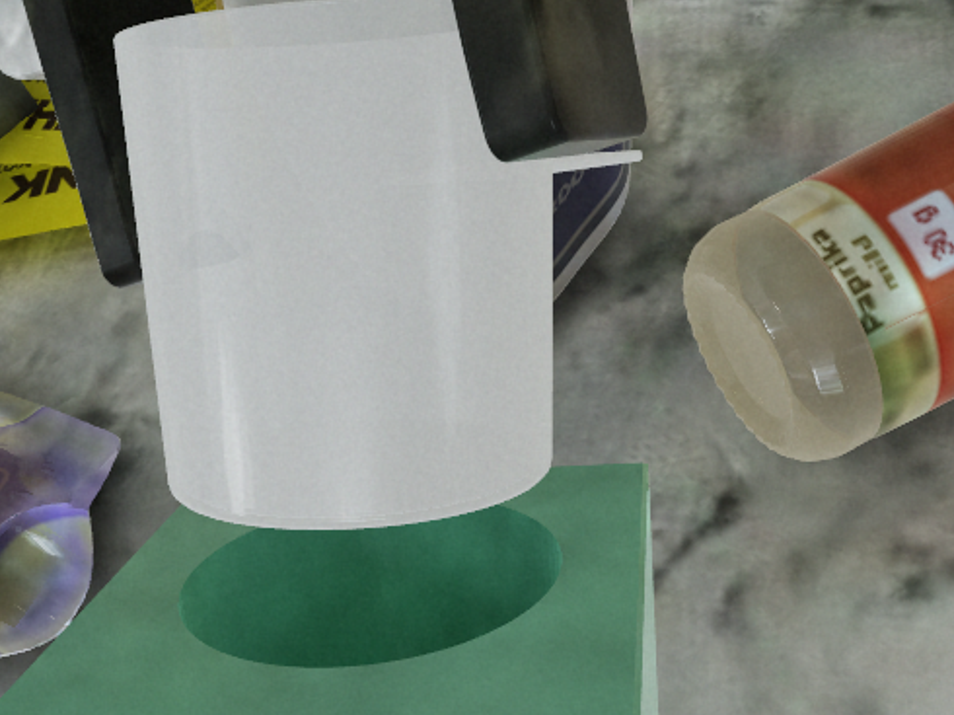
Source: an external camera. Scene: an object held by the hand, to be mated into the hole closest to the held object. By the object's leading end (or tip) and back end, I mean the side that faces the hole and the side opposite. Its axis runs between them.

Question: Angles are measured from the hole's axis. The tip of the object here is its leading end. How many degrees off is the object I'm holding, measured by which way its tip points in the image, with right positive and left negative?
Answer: -4°
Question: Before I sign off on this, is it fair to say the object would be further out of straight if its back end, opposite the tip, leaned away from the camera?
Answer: Yes
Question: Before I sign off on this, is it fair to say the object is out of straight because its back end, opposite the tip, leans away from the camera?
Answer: Yes
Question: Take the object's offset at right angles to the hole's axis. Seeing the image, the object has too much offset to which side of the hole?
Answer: The right
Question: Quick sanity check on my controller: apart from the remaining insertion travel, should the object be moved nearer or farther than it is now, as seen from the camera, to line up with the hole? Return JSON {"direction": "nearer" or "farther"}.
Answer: {"direction": "nearer"}
